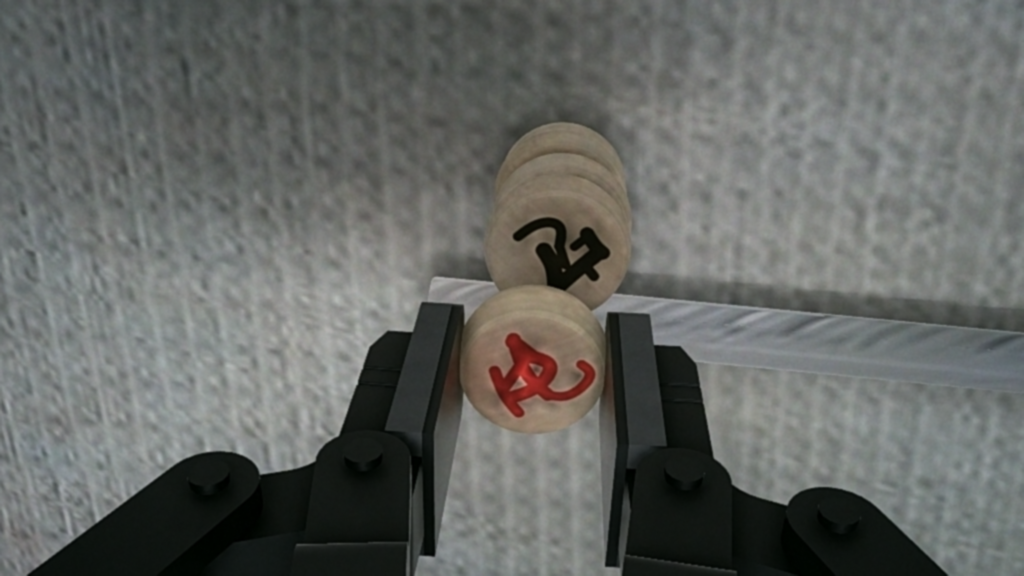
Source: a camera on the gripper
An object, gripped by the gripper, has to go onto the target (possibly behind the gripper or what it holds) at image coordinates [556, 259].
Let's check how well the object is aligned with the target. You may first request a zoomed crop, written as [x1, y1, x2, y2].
[380, 80, 830, 530]
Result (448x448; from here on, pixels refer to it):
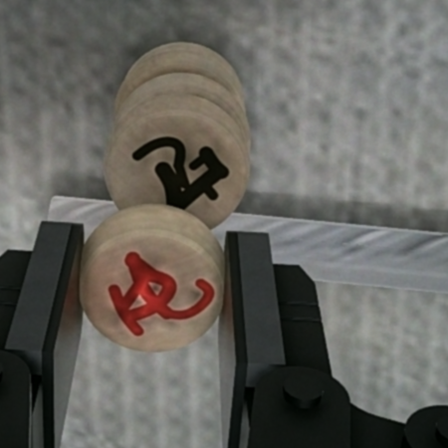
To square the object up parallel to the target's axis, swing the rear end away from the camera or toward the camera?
toward
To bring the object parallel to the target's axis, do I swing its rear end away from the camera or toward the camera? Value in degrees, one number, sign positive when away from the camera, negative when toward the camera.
-4
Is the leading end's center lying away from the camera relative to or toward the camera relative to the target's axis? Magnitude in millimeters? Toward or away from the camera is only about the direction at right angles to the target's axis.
away, 14.0 mm
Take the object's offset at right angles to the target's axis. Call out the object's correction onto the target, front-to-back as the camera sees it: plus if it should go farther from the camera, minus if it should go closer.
-14.0 mm
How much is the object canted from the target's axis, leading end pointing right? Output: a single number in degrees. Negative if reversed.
0
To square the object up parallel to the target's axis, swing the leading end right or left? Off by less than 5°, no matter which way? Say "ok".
ok
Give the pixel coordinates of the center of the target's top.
[175, 178]
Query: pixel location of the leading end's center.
[153, 261]
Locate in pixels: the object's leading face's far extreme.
[149, 318]
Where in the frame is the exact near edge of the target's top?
[181, 112]
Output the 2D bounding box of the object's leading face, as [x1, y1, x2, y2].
[84, 199, 222, 318]
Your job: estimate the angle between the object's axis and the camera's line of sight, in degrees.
31°
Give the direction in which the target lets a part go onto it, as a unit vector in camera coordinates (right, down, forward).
[0.06, -0.41, 0.91]
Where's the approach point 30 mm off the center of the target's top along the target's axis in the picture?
[171, 258]
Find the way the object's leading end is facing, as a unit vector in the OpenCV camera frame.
[0.06, -0.47, 0.88]
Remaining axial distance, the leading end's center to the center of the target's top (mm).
3.8 mm
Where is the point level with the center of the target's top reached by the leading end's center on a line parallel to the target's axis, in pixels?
[154, 251]
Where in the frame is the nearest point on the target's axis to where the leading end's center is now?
[175, 187]
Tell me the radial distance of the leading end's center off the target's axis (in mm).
14.3 mm
